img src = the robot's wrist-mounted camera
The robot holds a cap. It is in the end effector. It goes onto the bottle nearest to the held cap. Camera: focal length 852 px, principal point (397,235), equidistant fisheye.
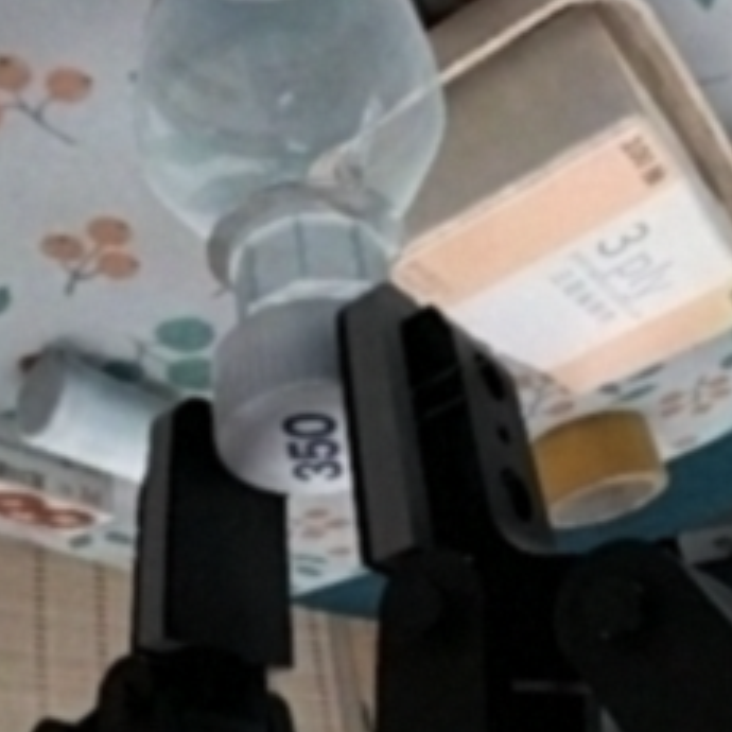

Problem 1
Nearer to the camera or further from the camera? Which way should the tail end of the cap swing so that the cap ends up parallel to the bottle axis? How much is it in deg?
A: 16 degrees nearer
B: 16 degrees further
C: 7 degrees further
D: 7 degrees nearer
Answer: C
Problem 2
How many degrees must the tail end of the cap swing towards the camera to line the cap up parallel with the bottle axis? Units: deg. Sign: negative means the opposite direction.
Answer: -7
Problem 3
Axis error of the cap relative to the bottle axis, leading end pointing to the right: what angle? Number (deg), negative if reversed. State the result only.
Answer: 0
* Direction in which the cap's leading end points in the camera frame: [-0.17, -0.69, 0.70]
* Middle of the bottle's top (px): (318,324)
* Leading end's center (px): (311,363)
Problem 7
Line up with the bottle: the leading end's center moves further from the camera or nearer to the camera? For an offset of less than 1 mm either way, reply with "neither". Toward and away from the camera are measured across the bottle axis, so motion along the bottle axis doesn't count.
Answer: neither
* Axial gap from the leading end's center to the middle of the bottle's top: 6.4 mm
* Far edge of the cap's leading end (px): (320,418)
